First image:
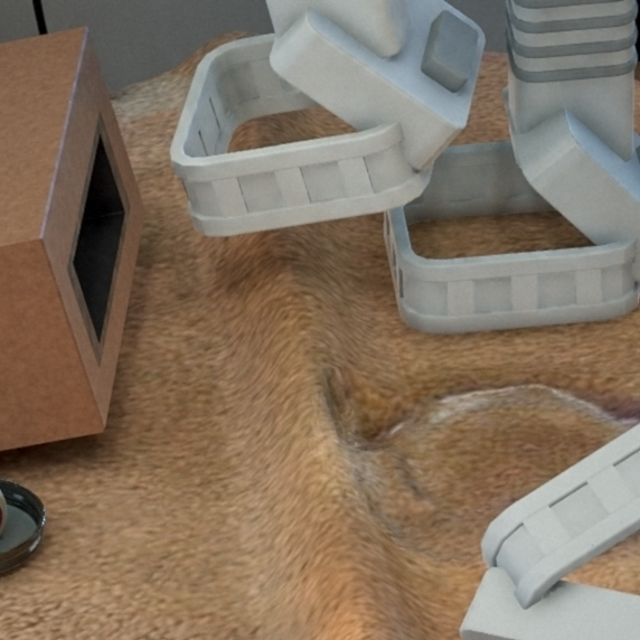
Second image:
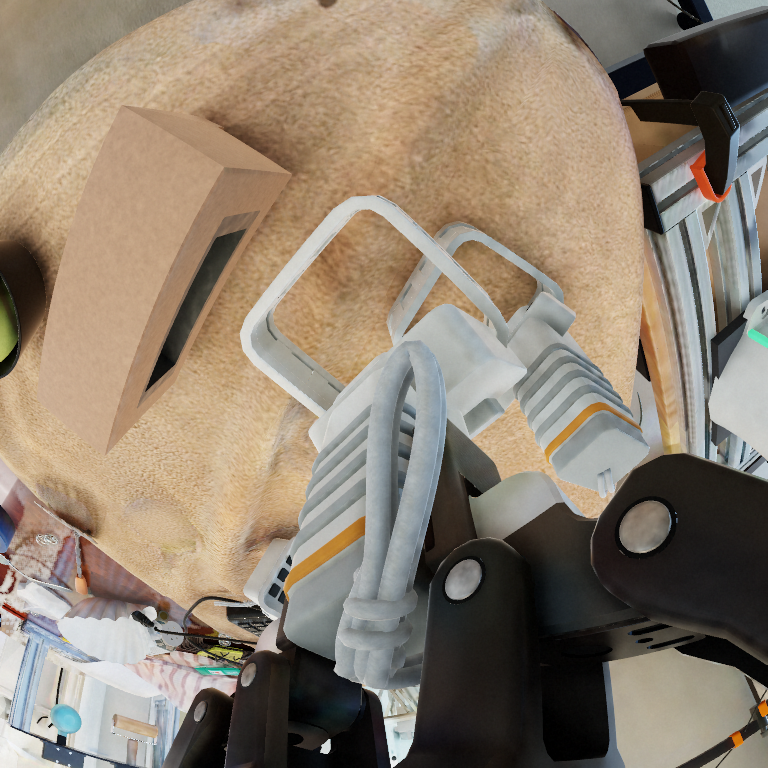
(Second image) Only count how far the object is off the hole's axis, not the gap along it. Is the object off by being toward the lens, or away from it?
Toward the lens, 20 mm.
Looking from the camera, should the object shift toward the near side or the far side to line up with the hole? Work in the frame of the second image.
Far side
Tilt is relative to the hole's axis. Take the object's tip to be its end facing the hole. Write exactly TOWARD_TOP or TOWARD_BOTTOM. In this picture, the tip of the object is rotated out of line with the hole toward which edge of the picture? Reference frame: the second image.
TOWARD_TOP
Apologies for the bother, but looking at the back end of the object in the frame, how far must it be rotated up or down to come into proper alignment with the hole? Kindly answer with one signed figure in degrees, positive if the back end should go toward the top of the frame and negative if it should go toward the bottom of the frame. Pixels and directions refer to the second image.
+5°
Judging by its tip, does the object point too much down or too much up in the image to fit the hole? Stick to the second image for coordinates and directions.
up
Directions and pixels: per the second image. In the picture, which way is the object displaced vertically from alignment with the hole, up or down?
Up
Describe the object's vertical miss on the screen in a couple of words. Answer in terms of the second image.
Too far up
